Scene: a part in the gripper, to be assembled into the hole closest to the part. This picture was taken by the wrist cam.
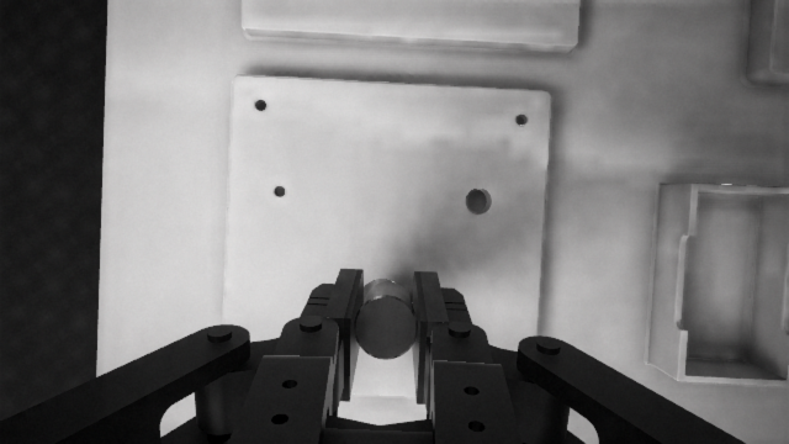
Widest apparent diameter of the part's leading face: 47 px
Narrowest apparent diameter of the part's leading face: 46 px
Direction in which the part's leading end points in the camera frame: [0.00, 0.04, 1.00]
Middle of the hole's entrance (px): (382, 303)
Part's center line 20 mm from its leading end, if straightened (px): (387, 317)
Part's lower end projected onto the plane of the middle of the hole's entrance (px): (387, 303)
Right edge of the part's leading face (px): (411, 304)
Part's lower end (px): (387, 304)
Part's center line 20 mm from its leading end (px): (387, 312)

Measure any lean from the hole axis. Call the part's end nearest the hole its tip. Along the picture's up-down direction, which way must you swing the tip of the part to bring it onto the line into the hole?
Upward

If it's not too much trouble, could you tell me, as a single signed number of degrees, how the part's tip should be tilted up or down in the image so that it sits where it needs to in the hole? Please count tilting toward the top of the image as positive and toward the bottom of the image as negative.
+5°
